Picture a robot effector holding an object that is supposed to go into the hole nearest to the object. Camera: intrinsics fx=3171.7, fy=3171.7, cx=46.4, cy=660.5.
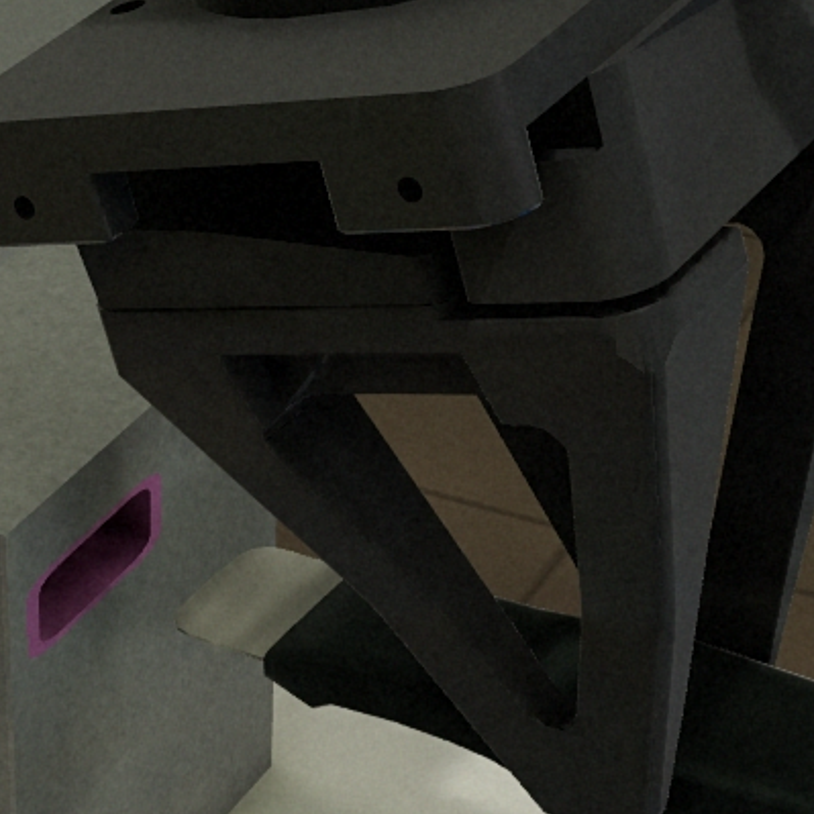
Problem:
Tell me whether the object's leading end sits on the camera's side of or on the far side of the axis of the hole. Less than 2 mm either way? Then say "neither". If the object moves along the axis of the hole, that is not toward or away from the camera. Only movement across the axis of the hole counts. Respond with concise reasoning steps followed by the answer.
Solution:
Leading end at (207, 582), hole at (96, 564)
Gap along the axis ≈ 15.3 mm
Pushed straight in, it lands at (102, 549)
Its miss has a component of 1.9 px away from the camera
Scale that way ≈ 3.41 px/mm
Offset = 1.9 / 3.41 = 0.6 mm
Answer: neither
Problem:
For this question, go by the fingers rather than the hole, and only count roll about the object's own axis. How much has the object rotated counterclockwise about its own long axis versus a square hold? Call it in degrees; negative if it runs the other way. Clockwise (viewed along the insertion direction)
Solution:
1
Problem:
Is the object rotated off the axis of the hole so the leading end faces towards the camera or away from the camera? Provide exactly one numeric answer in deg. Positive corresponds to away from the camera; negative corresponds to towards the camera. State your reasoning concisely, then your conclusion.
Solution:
Leading end at (207, 582)
50 mm back along its center line: (559, 695)
If it were straight, that would be at (574, 697)
The difference has a component of 12.7 px towards the camera
At about 2.53 px/mm, that's 12.7 / 2.53 = 5.0 mm
Its tail end leans asin(5.0 / 50) = 6° that way, so its leading end points away from the camera
Answer: 6
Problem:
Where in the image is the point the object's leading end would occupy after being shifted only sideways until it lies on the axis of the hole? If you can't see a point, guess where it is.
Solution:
(200, 597)
